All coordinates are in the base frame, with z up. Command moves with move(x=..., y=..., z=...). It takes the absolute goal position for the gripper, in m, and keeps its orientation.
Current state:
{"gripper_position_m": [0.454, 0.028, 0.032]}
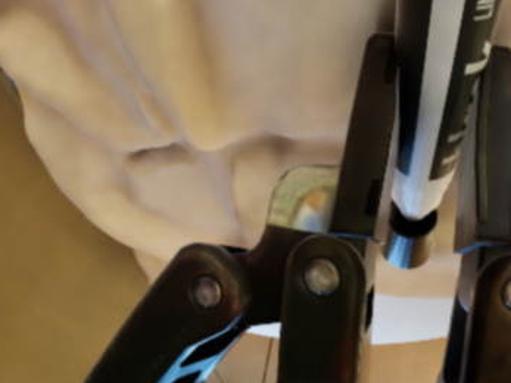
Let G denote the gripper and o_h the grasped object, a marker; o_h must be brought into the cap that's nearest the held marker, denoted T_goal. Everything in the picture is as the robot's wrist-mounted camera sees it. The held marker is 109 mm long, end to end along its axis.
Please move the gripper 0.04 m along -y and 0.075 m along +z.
move(x=0.454, y=-0.012, z=0.107)
